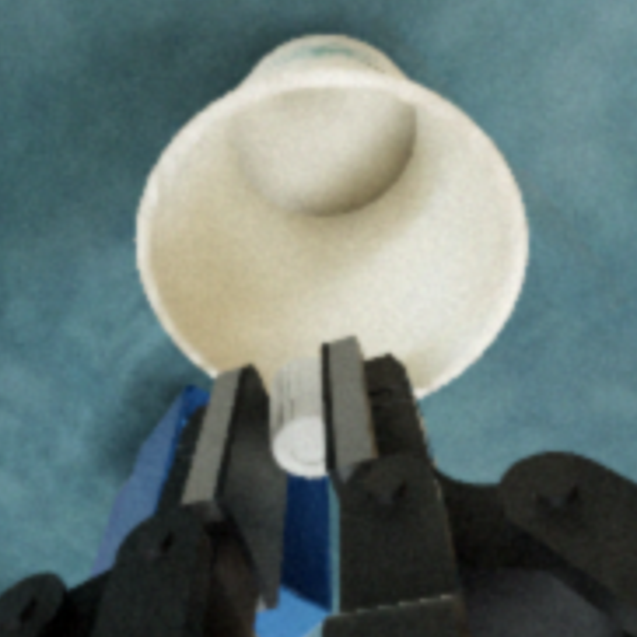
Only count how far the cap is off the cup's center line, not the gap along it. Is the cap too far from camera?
Yes
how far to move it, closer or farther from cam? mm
closer, 26 mm
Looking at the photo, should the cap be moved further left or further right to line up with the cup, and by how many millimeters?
Further right, 4 mm
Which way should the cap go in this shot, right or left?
It should go right.
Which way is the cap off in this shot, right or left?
It's off to the left.
